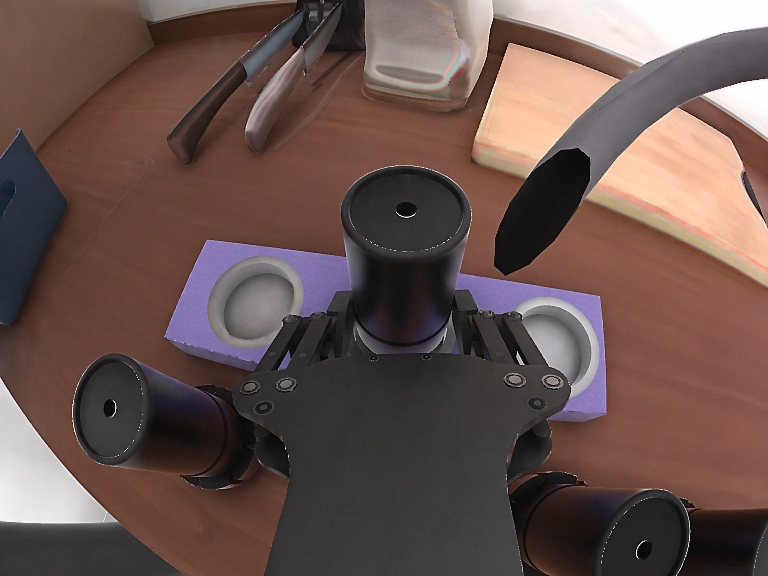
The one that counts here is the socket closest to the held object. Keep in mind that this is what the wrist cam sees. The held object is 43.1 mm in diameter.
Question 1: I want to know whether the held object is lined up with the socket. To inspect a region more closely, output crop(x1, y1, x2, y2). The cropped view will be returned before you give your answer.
crop(230, 150, 520, 440)
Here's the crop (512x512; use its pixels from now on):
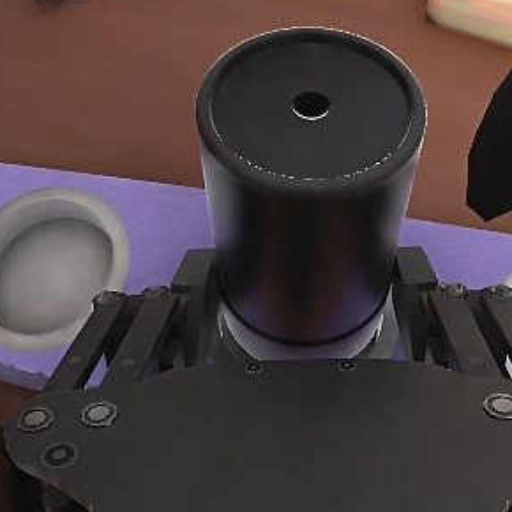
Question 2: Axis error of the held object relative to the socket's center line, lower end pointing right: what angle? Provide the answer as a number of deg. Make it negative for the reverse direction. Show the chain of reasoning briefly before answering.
Lower end at (302, 297)
50 mm back along its center line: (307, 185)
If it were straight, that would be at (307, 197)
The difference has a component of 0.2 px right
At about 5.02 px/mm, that's 0.2 / 5.02 = 0.0 mm
Its top leans asin(0.0 / 50) = 0° that way
Final answer: 0
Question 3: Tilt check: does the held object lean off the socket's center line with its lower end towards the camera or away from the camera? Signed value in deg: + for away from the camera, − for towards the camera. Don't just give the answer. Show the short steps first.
Lower end at (302, 297)
50 mm back along its center line: (307, 185)
If it were straight, that would be at (307, 197)
The difference has a component of 11.7 px away from the camera
At about 4.2 px/mm, that's 11.7 / 4.2 = 2.8 mm
Its top leans asin(2.8 / 50) = 3° that way, so its lower end points towards the camera
Final answer: -3
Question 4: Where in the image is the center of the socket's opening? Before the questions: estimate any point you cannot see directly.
(300, 307)
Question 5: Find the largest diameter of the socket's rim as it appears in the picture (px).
166
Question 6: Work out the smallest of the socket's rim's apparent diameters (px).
152
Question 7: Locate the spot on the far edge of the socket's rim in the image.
(303, 235)
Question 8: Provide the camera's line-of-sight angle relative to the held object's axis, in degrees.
27
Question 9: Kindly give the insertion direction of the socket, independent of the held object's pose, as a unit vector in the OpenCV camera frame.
[0.03, 0.48, 0.88]
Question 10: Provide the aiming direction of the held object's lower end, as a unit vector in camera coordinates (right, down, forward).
[0.02, 0.52, 0.85]
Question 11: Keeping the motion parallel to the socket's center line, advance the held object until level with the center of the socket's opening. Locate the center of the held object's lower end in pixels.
(302, 307)
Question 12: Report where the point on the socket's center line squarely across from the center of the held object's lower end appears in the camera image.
(300, 297)
